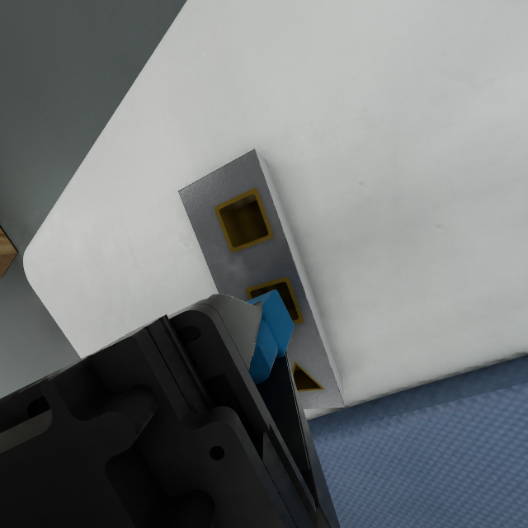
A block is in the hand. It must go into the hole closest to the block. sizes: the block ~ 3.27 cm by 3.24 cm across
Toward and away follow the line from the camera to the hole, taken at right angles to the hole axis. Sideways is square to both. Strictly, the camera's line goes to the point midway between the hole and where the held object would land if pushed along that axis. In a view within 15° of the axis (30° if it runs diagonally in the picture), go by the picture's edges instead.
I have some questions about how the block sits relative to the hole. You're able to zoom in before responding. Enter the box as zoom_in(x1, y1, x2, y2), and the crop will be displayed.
zoom_in(210, 260, 310, 360)
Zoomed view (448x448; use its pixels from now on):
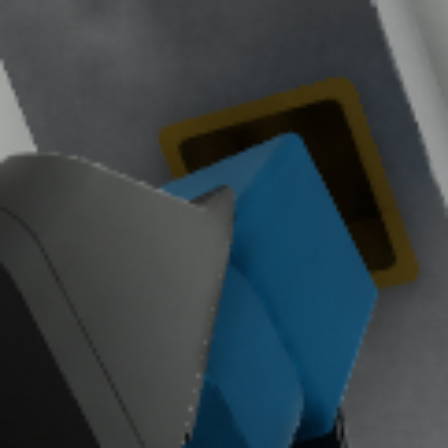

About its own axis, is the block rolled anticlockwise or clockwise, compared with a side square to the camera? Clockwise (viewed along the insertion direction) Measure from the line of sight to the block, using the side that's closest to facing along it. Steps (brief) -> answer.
Across its leading end, its midline runs from [216, 162] to [300, 326]
Square to the camera, that would run from [182, 192] to [337, 298]
So it's rolled about 32° clockwise
Final answer: Clockwise

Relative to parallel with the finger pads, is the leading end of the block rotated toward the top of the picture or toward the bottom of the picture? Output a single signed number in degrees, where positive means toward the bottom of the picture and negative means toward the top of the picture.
0

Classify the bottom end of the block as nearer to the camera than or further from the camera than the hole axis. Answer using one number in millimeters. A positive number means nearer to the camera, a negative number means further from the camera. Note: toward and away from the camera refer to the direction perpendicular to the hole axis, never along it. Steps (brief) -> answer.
Leading end at [258, 244], hole at [284, 202]
Gap along the axis ≈ 14.0 mm
Pushed straight in, it lands at [278, 212]
Its miss has a component of 11.6 px further from the camera
Scale that way ≈ 4.72 px/mm
Offset = 11.6 / 4.72 = 2.5 mm
Final answer: -2.5

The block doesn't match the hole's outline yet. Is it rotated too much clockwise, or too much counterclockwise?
It's rotated too much counterclockwise.

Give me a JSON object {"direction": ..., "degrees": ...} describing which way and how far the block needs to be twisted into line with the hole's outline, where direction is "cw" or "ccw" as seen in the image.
{"direction": "cw", "degrees": 7}

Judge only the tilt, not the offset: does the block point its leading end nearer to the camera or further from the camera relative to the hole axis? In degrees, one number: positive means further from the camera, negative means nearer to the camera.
1

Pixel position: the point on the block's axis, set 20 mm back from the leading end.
[223, 298]

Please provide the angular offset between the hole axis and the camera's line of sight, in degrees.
27 degrees

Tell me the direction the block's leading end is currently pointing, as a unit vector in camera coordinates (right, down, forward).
[0.29, -0.19, 0.94]

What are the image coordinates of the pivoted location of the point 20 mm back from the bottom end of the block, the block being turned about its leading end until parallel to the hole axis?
[223, 301]

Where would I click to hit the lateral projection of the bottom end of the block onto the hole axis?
[265, 234]
